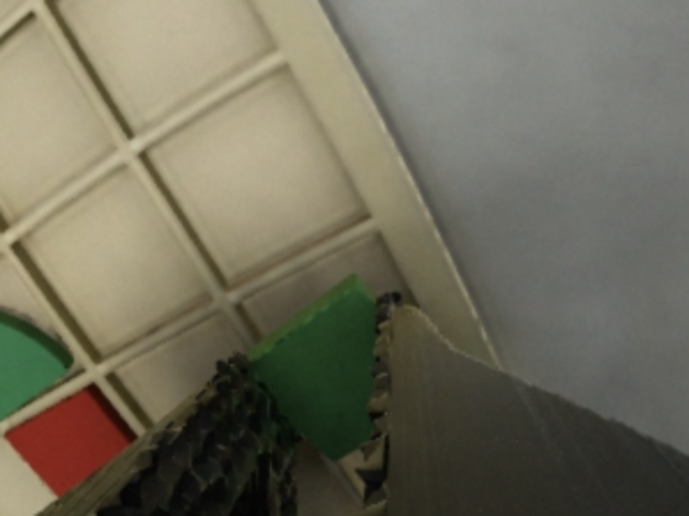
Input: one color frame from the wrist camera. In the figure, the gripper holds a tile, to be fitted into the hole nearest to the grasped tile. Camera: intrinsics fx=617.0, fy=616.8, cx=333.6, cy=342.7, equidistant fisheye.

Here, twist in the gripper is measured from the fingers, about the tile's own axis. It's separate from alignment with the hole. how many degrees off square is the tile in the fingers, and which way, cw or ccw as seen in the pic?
18° ccw
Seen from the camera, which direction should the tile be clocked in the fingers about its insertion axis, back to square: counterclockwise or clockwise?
clockwise
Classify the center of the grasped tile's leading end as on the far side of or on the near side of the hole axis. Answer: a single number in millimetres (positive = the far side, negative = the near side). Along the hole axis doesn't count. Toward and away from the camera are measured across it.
4.2
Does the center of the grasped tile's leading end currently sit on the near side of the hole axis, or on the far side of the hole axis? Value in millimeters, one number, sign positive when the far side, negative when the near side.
4.2
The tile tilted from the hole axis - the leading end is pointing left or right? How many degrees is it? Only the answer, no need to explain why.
0°
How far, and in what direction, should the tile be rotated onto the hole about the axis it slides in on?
12 degrees clockwise
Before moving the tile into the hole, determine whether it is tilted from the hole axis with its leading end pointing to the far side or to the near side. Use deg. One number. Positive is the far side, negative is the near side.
-5
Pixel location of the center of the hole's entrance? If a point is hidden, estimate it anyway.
(343, 335)
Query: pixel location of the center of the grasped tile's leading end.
(343, 367)
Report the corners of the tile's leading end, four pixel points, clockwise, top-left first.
(234, 359), (354, 270), (449, 374), (334, 446)
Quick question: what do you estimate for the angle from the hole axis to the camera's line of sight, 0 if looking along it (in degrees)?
28°
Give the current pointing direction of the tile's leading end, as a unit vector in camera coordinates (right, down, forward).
[0.00, -0.56, 0.83]
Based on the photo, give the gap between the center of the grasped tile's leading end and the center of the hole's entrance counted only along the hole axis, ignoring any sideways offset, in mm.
3.6 mm
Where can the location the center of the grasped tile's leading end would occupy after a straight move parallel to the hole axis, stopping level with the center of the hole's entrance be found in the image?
(343, 356)
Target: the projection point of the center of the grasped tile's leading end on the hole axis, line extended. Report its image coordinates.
(343, 345)
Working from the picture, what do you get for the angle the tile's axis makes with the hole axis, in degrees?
5°
